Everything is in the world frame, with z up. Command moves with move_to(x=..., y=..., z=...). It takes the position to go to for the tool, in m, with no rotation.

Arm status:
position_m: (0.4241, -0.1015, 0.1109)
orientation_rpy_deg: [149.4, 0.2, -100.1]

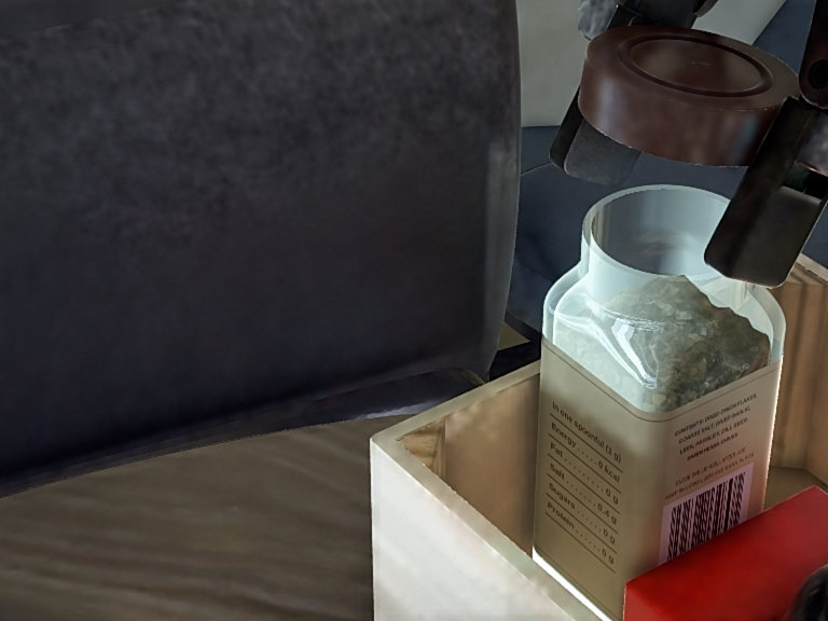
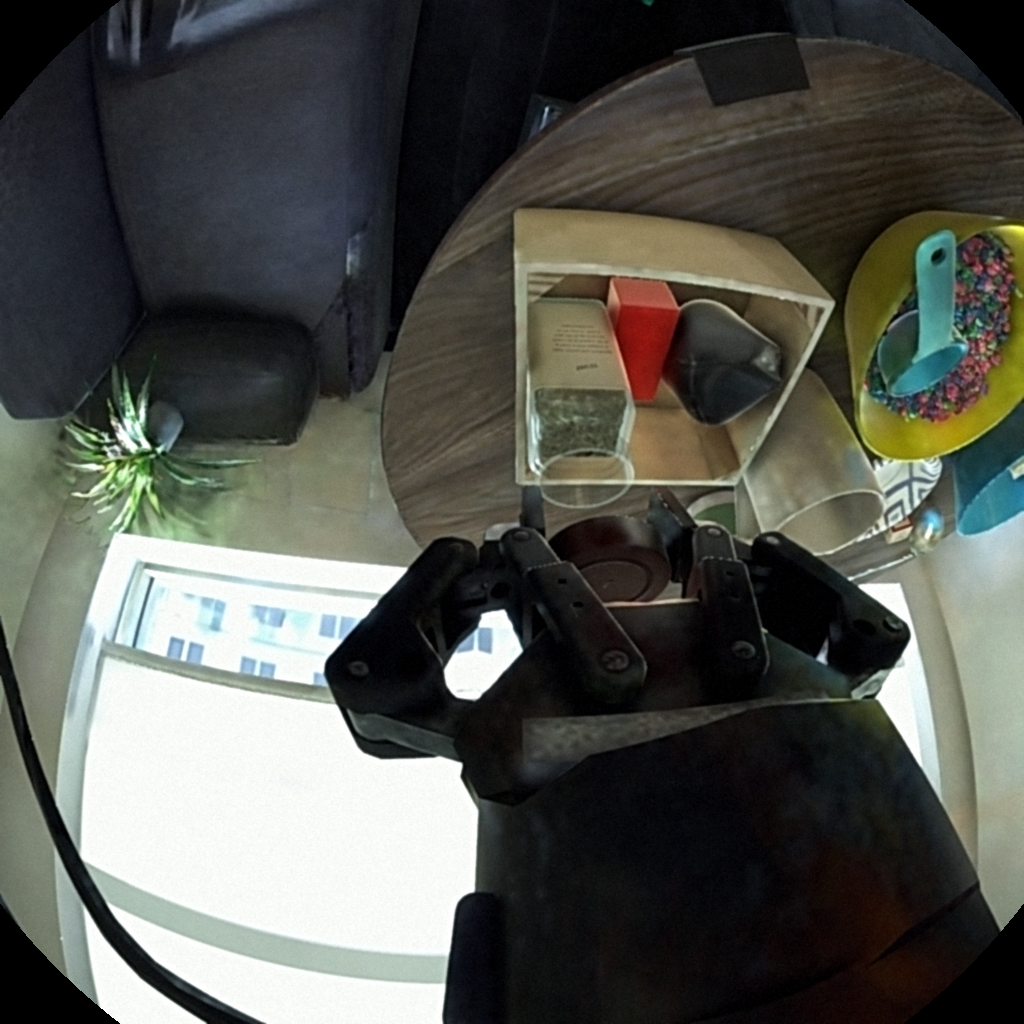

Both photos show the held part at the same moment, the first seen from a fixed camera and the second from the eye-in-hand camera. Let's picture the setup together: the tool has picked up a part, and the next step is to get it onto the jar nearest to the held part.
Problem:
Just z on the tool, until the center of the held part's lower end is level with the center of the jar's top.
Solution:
move_to(x=0.4241, y=-0.1015, z=0.0801)
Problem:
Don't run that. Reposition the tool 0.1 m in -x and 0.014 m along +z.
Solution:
move_to(x=0.3241, y=-0.1015, z=0.1249)
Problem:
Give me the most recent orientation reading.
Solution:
[149.4, 0.2, -100.1]
